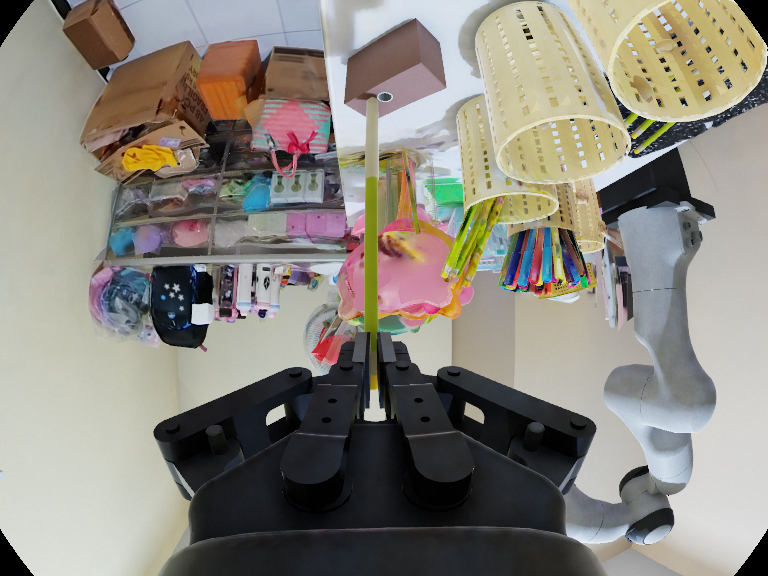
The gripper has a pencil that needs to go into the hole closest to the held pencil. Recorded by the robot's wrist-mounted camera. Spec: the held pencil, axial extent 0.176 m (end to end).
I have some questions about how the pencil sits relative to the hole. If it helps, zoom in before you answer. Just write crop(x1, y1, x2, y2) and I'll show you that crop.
crop(330, 60, 430, 160)
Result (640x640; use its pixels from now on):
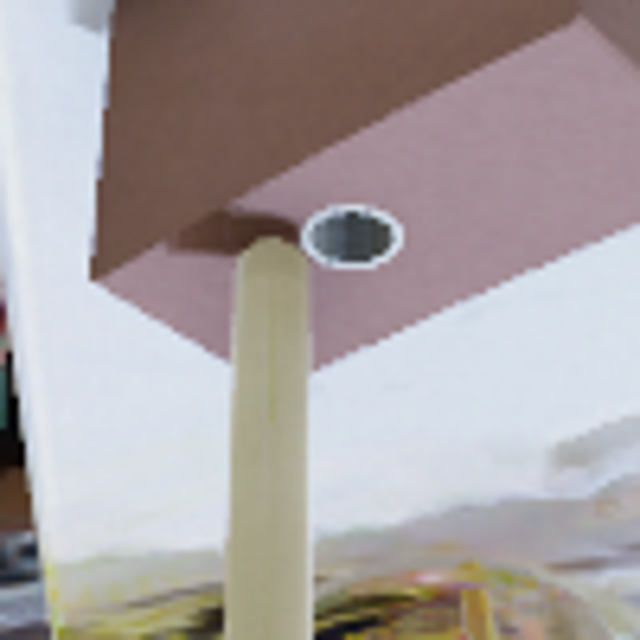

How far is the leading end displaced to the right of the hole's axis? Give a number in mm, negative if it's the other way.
-8.1

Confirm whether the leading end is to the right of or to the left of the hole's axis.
left

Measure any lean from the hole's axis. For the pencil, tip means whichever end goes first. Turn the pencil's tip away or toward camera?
toward

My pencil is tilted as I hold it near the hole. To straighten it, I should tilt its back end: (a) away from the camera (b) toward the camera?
a
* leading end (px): x=272, y=254
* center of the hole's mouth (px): x=352, y=237
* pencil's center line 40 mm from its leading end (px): x=268, y=556
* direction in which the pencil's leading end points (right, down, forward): [-0.01, -0.99, 0.17]
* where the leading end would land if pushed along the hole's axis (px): x=273, y=235
